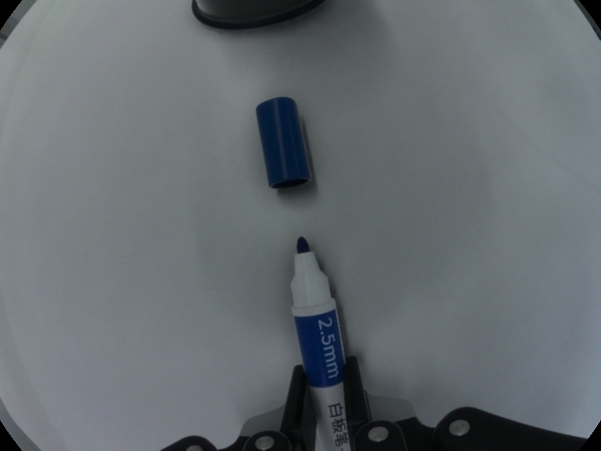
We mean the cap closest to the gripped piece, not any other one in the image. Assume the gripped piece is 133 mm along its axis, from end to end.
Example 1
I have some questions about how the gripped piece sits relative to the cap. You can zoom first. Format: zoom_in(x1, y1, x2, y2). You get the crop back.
zoom_in(220, 140, 410, 330)
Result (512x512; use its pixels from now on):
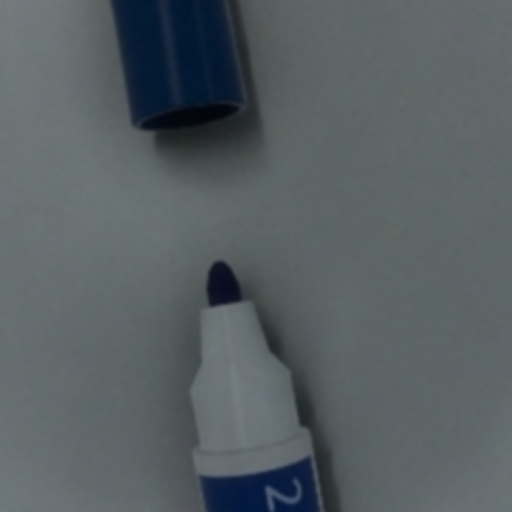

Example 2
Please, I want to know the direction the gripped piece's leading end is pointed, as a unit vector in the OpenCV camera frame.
[-0.18, -0.97, 0.15]

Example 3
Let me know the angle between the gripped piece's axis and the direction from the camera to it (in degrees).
84

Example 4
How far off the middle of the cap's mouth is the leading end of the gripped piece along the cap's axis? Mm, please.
19.8 mm

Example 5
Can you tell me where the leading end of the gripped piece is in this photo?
(218, 260)

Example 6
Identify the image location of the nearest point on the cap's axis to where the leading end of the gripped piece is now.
(215, 260)

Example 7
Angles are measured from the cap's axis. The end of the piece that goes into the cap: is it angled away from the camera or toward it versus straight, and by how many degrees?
Away from the camera, 7°

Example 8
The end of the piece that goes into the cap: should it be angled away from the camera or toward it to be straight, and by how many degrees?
Toward the camera, 7°

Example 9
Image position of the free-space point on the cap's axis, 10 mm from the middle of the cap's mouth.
(202, 189)

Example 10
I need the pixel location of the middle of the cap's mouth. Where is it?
(189, 117)

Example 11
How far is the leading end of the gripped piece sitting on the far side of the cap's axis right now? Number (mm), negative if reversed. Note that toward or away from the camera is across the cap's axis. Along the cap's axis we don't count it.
-1.9

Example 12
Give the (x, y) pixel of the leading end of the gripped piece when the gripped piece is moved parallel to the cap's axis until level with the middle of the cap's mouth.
(191, 114)

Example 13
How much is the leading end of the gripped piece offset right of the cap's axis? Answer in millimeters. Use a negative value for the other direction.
0.3
